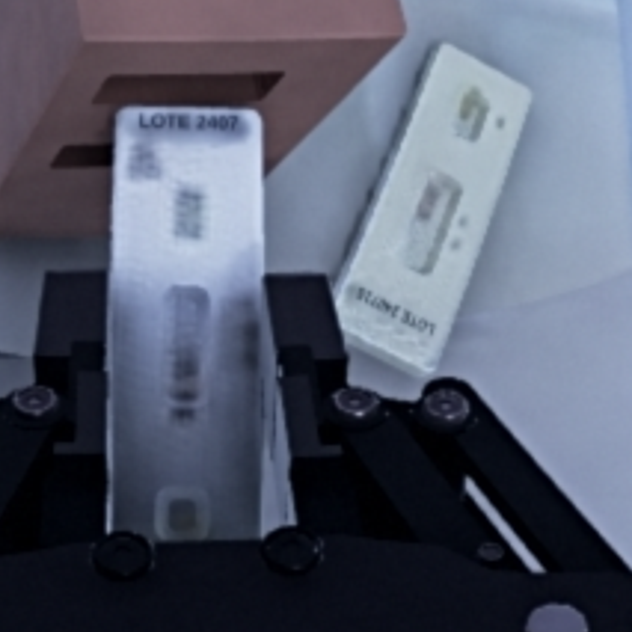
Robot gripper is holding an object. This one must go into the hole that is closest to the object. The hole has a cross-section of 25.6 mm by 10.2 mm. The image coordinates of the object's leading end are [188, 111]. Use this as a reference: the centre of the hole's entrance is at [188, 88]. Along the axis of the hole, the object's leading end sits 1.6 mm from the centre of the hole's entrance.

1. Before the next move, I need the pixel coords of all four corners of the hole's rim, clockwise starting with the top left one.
[108, 74], [287, 71], [261, 101], [88, 104]

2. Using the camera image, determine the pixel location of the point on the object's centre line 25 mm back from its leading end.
[185, 283]

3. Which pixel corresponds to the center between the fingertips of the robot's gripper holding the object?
[185, 309]

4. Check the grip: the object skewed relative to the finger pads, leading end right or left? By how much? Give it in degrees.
right, 1°

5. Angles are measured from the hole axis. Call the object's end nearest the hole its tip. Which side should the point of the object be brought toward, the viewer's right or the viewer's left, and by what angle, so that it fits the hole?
The viewer's left, 10°

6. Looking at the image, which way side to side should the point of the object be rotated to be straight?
Left

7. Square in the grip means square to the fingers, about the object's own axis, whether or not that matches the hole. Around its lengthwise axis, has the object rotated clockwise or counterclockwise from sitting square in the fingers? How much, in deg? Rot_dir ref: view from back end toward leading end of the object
counterclockwise, 1°

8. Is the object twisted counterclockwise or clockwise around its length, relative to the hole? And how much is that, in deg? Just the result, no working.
counterclockwise, 16°

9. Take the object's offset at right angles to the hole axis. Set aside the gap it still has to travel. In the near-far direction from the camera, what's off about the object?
It's too far from the camera.

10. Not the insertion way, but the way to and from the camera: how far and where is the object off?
4.7 mm too far from the camera

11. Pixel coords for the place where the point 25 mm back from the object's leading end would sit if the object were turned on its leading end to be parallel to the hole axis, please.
[217, 281]

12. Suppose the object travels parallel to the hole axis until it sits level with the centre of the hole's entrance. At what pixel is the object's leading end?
[186, 101]
